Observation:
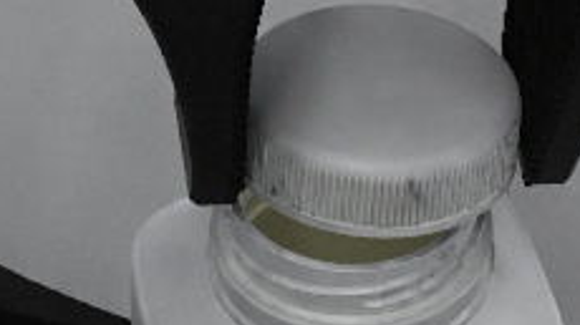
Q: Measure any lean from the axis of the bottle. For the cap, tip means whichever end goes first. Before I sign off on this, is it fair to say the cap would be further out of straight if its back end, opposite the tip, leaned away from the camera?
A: Yes

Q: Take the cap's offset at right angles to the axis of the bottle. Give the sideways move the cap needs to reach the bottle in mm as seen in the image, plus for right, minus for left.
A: -2.8 mm

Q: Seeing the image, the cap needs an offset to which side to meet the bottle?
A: The left

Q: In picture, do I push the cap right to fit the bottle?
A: No

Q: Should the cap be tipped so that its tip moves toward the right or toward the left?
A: Its tip should move toward the right.

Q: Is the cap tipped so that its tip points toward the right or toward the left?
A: Its tip points toward the left.

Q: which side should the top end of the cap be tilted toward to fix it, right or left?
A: left
